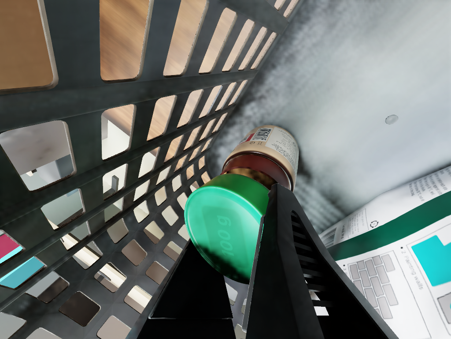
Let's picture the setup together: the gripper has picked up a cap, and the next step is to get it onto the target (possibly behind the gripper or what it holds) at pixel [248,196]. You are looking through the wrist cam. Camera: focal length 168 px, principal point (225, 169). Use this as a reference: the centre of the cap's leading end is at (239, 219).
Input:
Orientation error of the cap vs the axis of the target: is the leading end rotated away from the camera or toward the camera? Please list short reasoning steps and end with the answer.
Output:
If it were straight, the cap would be seen about 54° from end-on
It's seen about 45° from end-on
Its rear end leans 54 - 45 = 9° toward the camera, so its leading end points away from the camera
=> away
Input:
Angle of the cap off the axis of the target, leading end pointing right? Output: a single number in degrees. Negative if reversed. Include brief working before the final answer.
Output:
Leading end at (239, 219)
10 mm back along its center line: (232, 227)
If it were straight, that would be at (234, 231)
The difference has a component of 3.2 px left
At about 1.58 px/mm, that's 3.2 / 1.58 = 2.0 mm
Its rear end leans asin(2.0 / 10) = 12° that way, so its leading end points right
=> 12
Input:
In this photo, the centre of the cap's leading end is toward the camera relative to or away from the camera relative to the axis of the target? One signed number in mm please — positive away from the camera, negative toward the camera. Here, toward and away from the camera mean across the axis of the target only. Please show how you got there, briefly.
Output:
Leading end at (239, 219), target at (248, 196)
Gap along the axis ≈ 25.8 mm
Pushed straight on, it lands at (250, 195)
Its miss has a component of 2.5 px toward the camera
Scale that way ≈ 0.87 px/mm
Offset = 2.5 / 0.87 = 2.9 mm
=> -2.9
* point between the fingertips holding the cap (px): (234, 212)
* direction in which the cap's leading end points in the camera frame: [0.53, -0.31, 0.79]
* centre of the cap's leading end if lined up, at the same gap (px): (237, 221)
